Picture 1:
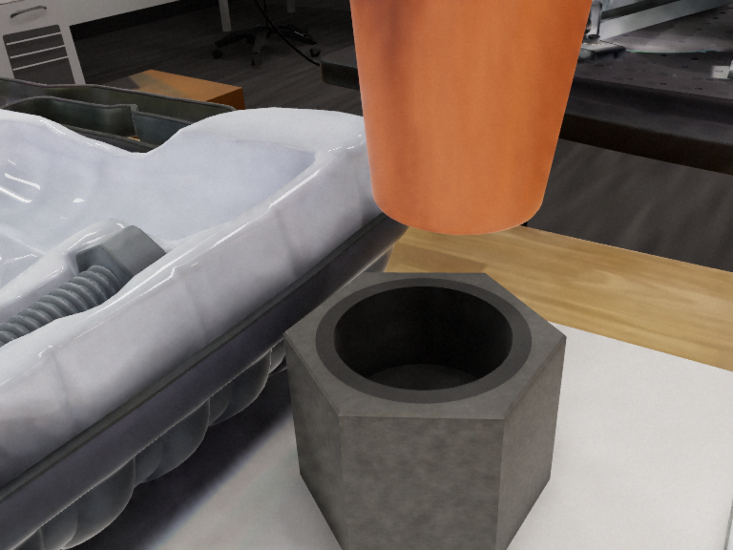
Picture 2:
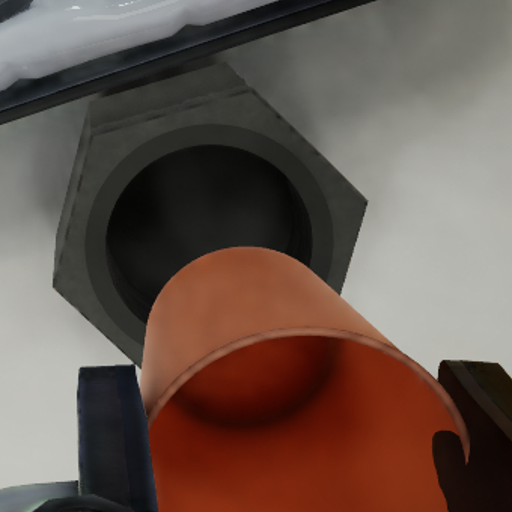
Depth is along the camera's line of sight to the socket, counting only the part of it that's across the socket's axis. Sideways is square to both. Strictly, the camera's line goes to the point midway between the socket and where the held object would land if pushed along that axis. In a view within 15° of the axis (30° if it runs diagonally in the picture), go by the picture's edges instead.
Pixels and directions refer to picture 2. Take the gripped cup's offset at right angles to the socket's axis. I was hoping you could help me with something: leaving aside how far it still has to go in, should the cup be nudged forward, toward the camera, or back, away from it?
forward
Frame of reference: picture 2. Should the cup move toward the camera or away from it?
toward
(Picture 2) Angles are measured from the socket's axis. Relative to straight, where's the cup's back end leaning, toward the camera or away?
It's leaning away from the camera.
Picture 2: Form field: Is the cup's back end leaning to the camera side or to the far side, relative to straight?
The back end leans 2° to the far side.
